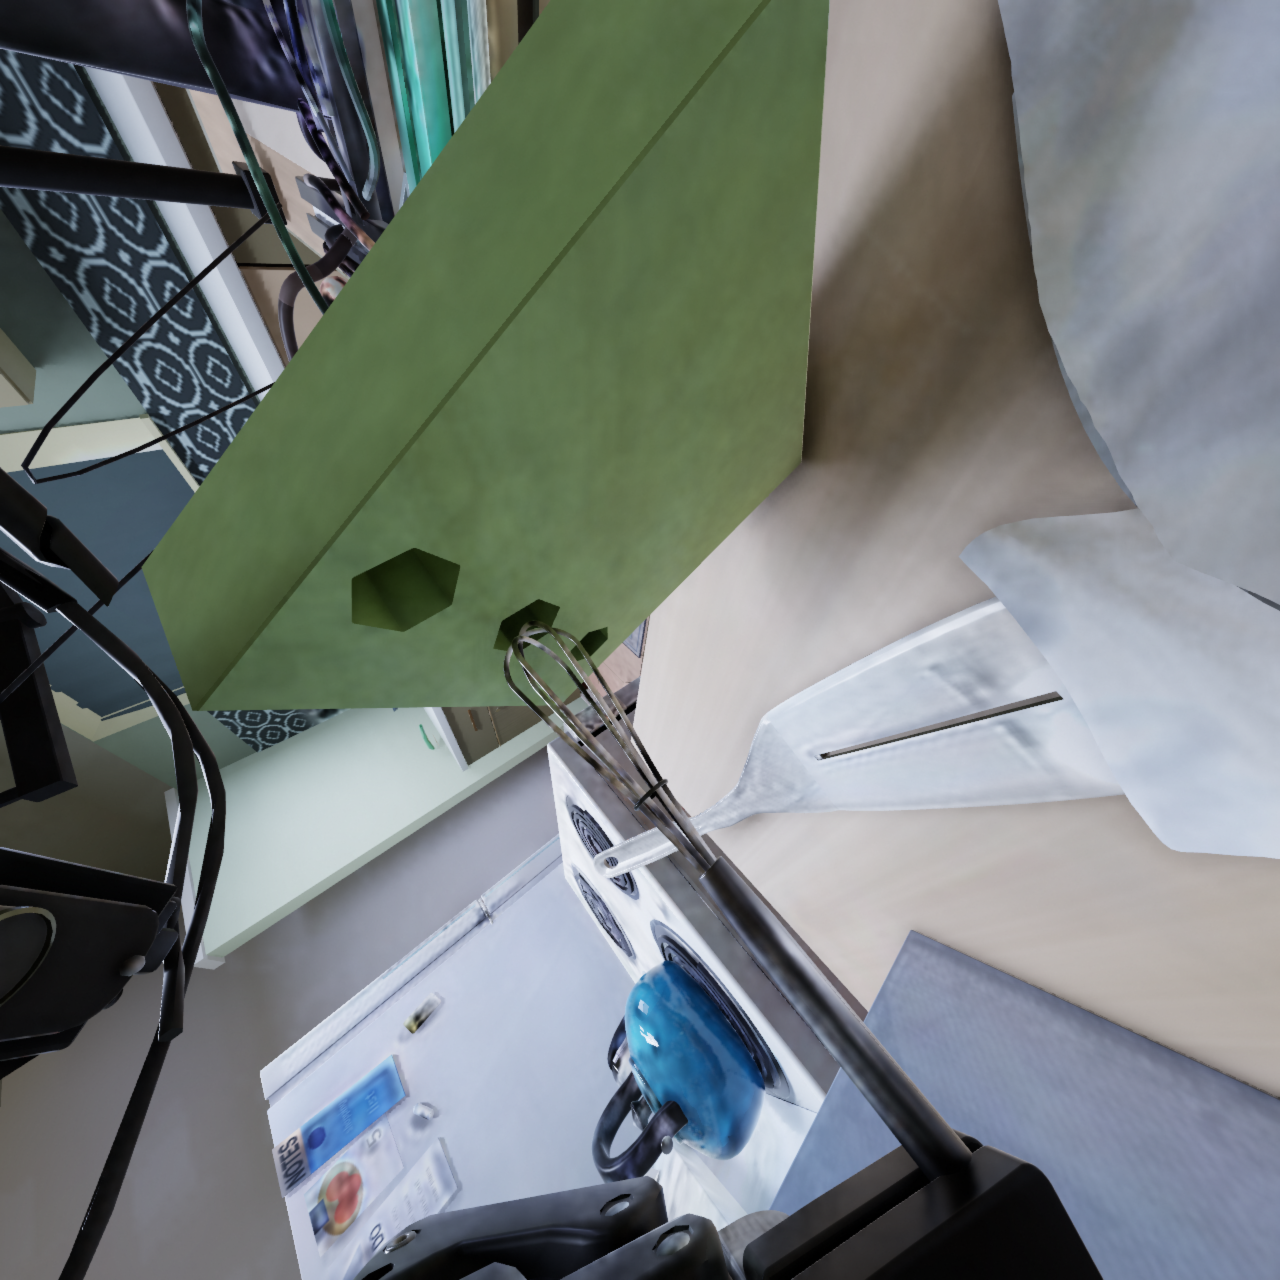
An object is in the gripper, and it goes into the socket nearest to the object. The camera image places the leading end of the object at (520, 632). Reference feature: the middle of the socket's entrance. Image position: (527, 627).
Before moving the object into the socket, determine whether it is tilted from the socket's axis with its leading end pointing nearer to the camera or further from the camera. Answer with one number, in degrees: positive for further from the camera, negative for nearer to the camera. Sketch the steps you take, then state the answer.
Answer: If it were straight, the object would be seen about 59° from end-on
It's seen about 56° from end-on
Its tail end leans 59 - 56 = 3° nearer to the camera, so its leading end points further from the camera
Final answer: 3
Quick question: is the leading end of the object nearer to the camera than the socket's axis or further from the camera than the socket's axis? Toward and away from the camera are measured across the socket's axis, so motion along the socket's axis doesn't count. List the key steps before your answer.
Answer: Leading end at (520, 632), socket at (527, 627)
Gap along the axis ≈ 3.3 mm
Pushed straight in, it lands at (512, 622)
Its miss has a component of 12.1 px nearer to the camera
Scale that way ≈ 2.13 px/mm
Offset = 12.1 / 2.13 = 5.7 mm
Final answer: Nearer
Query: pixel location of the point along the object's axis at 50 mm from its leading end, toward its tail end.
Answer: (657, 803)
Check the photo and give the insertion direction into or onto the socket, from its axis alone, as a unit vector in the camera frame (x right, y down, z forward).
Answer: [-0.63, -0.70, 0.33]
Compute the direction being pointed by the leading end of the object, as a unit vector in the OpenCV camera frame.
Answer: [-0.64, -0.67, 0.38]
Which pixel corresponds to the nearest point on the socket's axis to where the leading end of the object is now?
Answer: (534, 636)
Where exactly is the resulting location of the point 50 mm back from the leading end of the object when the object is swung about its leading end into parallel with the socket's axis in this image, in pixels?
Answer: (654, 806)
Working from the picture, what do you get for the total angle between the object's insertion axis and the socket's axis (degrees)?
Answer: 3 deg
